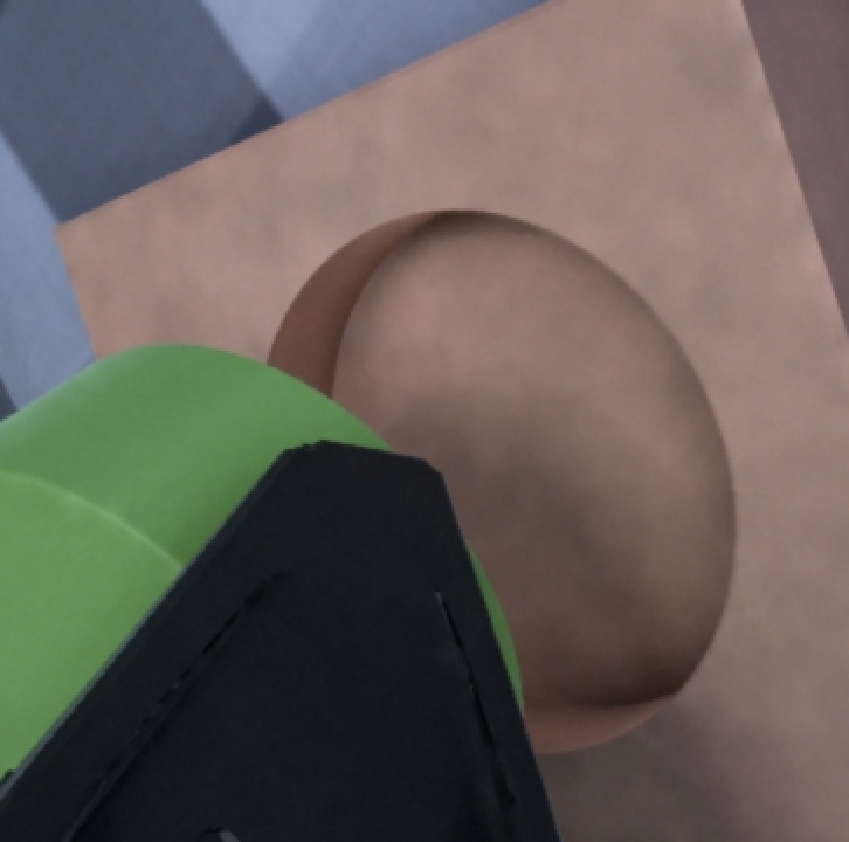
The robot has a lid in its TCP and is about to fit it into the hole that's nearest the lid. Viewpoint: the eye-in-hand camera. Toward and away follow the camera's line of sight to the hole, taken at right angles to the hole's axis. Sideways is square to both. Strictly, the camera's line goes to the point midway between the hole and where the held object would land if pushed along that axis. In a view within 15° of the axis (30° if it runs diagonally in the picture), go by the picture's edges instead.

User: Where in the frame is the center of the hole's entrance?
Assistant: (473, 488)
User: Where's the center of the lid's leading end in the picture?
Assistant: (256, 618)
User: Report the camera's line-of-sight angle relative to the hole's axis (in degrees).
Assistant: 37°
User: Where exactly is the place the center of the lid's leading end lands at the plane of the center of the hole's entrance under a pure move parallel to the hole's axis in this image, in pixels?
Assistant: (483, 509)
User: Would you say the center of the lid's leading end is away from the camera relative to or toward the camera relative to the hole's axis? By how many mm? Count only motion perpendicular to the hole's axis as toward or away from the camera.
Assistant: 0 mm
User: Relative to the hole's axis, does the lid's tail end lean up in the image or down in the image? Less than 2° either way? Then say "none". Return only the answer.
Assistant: down
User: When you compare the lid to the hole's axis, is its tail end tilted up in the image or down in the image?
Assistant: down
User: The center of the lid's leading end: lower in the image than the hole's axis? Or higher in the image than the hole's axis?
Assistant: lower
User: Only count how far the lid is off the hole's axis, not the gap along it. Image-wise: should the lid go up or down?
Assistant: Up
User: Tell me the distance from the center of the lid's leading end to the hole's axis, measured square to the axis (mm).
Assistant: 2 mm
